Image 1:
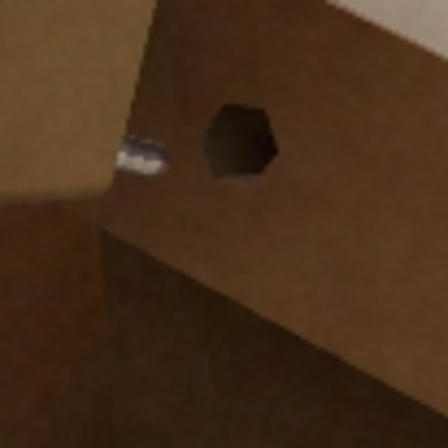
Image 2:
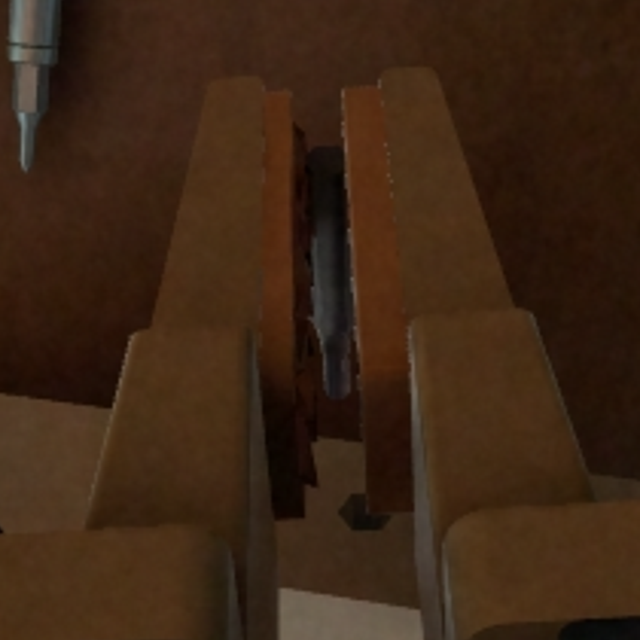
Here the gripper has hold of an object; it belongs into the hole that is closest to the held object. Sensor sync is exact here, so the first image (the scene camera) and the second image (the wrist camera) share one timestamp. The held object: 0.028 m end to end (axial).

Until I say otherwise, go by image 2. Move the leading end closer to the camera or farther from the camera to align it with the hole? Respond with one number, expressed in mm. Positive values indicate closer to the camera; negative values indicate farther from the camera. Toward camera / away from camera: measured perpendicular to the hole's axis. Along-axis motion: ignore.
1
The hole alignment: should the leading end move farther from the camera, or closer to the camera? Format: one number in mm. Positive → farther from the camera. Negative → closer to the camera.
-1
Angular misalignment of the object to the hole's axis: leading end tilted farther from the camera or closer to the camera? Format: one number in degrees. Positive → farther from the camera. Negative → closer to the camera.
7
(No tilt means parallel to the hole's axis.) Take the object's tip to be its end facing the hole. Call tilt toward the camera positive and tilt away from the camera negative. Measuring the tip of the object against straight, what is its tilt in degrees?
-7°
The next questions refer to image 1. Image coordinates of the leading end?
(155, 161)
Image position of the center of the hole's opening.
(239, 144)
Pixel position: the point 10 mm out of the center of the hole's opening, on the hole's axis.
(167, 146)
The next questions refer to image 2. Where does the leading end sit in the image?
(337, 393)
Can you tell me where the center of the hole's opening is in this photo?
(366, 511)
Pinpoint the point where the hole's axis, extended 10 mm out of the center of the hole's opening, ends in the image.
(362, 437)
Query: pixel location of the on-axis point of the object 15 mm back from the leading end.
(332, 277)
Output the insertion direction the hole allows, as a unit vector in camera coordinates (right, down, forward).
[0.06, 0.79, 0.62]
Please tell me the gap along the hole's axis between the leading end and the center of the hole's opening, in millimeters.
15
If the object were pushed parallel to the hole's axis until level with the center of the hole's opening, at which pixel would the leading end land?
(345, 508)
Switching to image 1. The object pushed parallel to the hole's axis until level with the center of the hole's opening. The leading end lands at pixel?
(265, 156)
